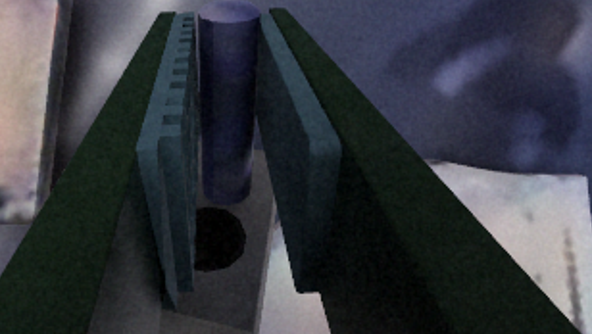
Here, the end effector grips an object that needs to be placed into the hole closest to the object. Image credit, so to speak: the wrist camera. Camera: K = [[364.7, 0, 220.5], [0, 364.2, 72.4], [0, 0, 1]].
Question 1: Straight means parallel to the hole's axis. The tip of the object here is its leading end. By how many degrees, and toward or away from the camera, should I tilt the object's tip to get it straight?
5 degrees, toward the camera.
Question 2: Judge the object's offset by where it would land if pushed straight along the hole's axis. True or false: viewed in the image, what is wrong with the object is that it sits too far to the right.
True
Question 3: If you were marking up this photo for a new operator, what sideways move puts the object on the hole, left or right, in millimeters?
Left, 4.5 mm
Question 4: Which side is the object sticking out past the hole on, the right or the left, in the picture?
right
